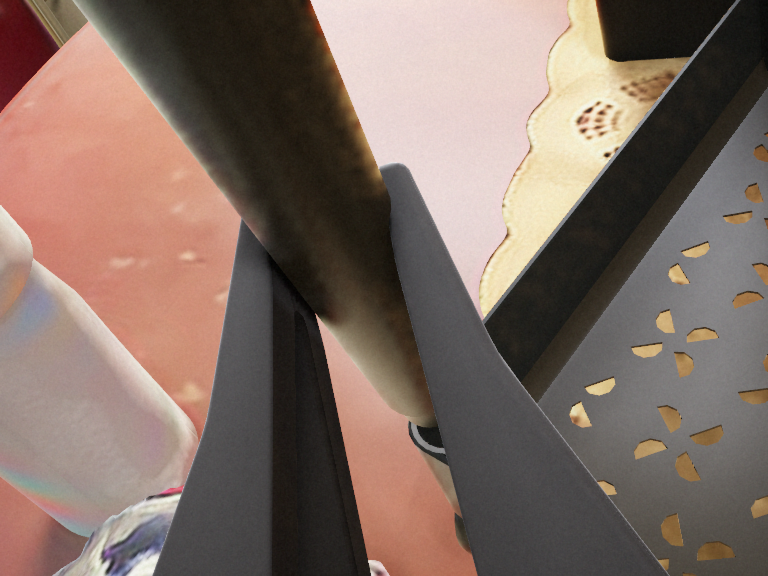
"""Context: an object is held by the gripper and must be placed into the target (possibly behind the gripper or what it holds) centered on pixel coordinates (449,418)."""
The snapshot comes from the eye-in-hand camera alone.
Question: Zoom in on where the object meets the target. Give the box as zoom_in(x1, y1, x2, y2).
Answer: zoom_in(320, 240, 570, 490)
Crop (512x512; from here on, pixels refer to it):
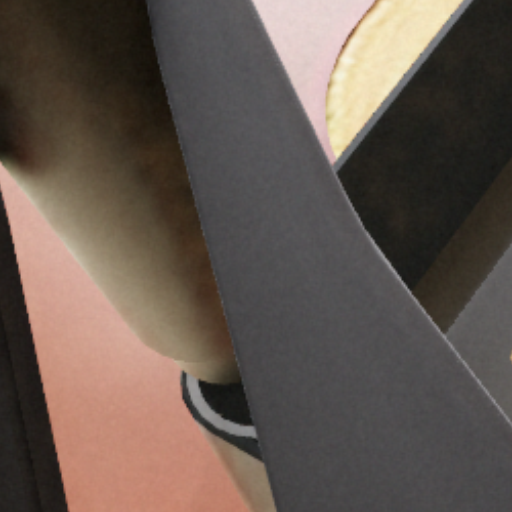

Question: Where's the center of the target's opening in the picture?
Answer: [264, 365]

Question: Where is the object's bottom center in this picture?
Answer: [225, 321]

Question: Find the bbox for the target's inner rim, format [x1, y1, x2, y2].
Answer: [201, 309, 329, 424]

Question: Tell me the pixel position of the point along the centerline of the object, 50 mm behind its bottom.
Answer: [137, 170]

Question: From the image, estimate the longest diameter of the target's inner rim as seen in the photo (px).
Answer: 132 px

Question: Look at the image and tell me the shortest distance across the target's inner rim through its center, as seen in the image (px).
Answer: 110 px

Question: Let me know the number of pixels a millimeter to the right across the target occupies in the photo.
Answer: 9.4

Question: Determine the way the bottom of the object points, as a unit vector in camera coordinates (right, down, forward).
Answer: [0.19, 0.36, 0.92]

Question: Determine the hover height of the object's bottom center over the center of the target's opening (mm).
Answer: 5 mm

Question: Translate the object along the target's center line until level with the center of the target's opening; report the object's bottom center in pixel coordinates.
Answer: [235, 345]

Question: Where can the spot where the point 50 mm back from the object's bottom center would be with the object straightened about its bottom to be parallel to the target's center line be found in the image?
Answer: [85, 11]

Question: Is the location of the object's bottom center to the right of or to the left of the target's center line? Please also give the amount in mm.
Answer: left, 2 mm

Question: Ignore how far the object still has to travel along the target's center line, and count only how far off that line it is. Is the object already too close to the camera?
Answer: No

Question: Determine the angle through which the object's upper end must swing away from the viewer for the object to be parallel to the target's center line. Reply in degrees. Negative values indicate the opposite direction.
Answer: 19

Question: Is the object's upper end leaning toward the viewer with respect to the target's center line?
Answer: yes
